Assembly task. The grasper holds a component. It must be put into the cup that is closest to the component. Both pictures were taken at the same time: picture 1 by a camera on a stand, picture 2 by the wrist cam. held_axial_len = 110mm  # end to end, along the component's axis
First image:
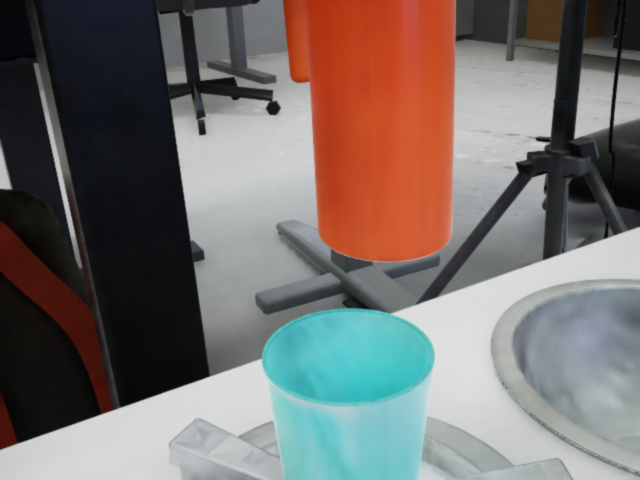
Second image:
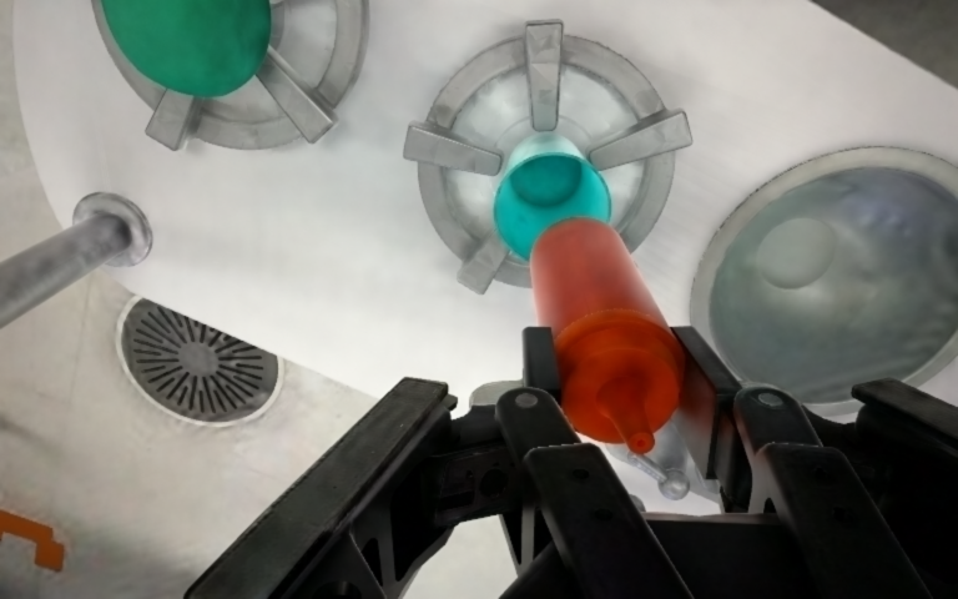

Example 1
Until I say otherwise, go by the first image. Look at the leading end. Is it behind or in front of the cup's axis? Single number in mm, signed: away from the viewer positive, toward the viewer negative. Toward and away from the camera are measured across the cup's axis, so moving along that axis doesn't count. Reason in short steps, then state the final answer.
The first image: leading end at [384, 234], cup at [347, 350]
The second image: leading end at [577, 260], cup at [552, 211]
Let g be the gap along the axis, d the offset away from the first image's camera, and s the offset to the right in the first image
s ≈ 10.5 mm
In the first image it looks 30.1 mm out along the axis: 0.84 g + 0.55 d - 0.02 s = 30.1
In the second image it looks 6.0 mm across the axis (right is positive): 0.95 d + 0.32 s = 6.0
Solving: g = 34.3 mm, d = 2.8 mm
So: 2.8

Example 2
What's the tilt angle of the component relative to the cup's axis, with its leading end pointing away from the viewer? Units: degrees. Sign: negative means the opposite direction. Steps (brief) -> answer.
If it were straight, the component would be seen about 66° from end-on
It's seen about 65° from end-on
Its back end leans 66 - 65 = 1° toward the viewer, so its leading end points away from the viewer
So: 1

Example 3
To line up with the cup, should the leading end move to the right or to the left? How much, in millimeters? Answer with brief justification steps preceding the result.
Leading end at [384, 234], cup at [347, 350]
Gap along the axis ≈ 34.4 mm
Pushed straight in, it lands at [385, 345]
Its miss has a component of 37.3 px to the right
Scale that way ≈ 3.55 px/mm
Offset = 37.3 / 3.55 = 10.5 mm
So: Left, 10.5 mm

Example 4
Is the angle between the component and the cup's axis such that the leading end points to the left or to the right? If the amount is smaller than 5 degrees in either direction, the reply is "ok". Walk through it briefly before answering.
Leading end at [384, 234]
50 mm back along its center line: [388, 38]
If it were straight, that would be at [383, 38]
The difference has a component of 5.0 px to the right
At about 4.31 px/mm, that's 5.0 / 4.31 = 1.2 mm
Its back end leans asin(1.2 / 50) = 1° that way, so its leading end points to the left
So: ok

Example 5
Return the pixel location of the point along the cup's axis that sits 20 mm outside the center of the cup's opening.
[345, 288]

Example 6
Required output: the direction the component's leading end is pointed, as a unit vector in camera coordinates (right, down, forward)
[0.02, 0.90, 0.43]

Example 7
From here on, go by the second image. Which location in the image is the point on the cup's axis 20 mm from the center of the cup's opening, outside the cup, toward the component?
[554, 227]

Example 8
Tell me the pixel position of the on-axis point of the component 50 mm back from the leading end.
[590, 327]

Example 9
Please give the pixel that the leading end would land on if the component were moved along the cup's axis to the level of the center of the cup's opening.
[570, 229]

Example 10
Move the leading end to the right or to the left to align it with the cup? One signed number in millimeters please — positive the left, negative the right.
5.7

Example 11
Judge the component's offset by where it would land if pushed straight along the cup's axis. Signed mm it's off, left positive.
-5.7 mm
